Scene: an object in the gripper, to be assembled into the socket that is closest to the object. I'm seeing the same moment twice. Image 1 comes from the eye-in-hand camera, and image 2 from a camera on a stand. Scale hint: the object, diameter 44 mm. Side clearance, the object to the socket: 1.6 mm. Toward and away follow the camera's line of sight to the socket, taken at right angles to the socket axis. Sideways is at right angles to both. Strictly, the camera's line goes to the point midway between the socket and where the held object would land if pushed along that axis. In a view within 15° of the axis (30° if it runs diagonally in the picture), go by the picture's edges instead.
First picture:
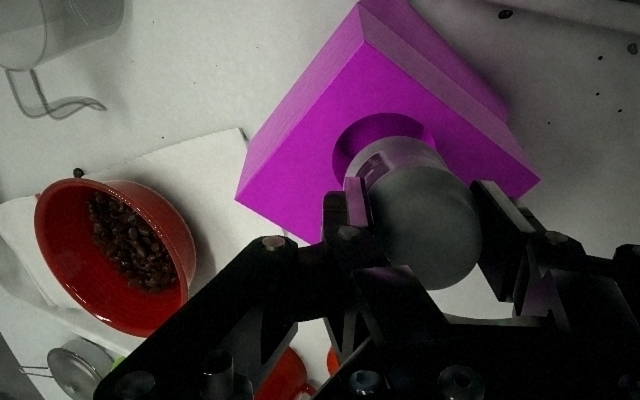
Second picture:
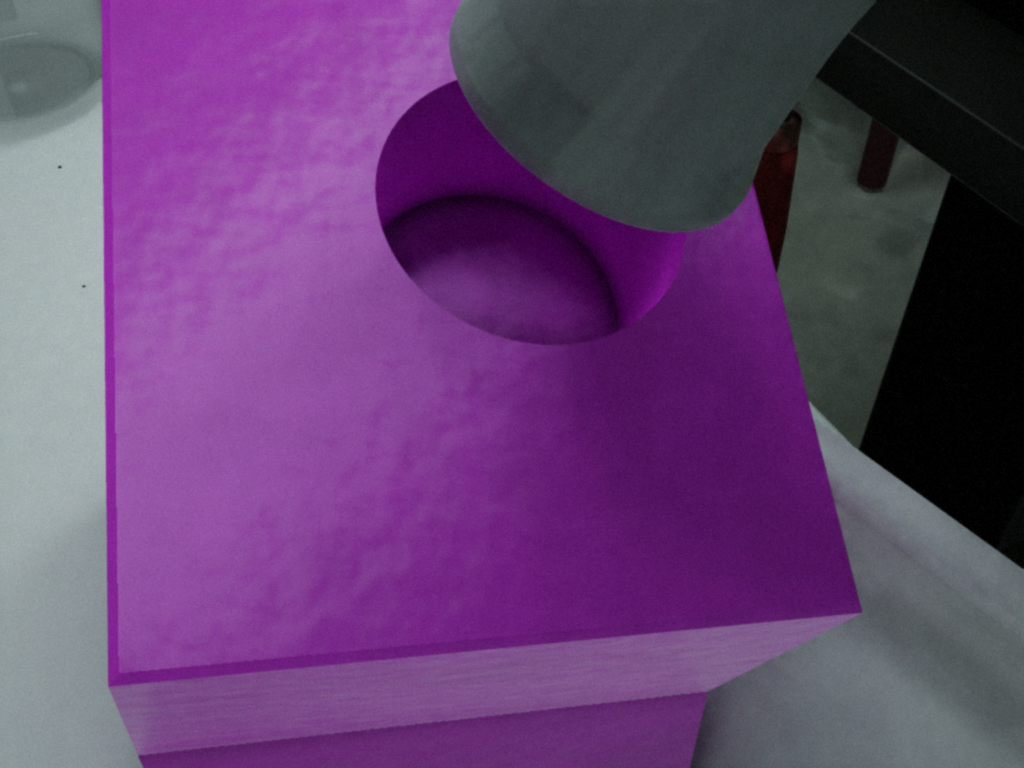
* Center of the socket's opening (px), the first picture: (383, 160)
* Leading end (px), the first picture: (396, 188)
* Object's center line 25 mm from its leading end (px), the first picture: (406, 204)
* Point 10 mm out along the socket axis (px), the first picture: (386, 172)
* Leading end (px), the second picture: (599, 107)
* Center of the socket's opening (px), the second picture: (534, 201)
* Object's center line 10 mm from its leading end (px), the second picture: (640, 49)
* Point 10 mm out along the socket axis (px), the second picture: (551, 162)
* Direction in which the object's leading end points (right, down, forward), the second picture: [-0.45, 0.57, 0.68]
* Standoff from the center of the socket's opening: 24.9 mm
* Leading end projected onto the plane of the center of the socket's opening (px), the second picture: (552, 210)
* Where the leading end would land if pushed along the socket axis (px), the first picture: (390, 158)
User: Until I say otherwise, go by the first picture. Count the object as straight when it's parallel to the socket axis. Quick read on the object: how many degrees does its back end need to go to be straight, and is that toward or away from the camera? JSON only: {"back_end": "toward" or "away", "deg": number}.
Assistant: {"back_end": "away", "deg": 19.5}
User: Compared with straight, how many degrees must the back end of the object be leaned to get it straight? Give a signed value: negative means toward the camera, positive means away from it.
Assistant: +19.5°
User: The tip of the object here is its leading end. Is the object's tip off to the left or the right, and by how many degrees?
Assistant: The left, 5.6°
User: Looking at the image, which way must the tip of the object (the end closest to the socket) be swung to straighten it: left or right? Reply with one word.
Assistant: right
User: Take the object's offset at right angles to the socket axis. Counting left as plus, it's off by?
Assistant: -3.0 mm
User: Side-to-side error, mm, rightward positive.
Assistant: 3.0 mm
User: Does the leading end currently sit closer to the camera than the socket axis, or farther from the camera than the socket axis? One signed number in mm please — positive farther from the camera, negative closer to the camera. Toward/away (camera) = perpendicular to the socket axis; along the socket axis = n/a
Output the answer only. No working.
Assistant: -0.4
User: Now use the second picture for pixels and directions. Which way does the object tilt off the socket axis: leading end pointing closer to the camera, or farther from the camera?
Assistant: Closer
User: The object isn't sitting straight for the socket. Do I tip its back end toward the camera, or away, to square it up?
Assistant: Toward
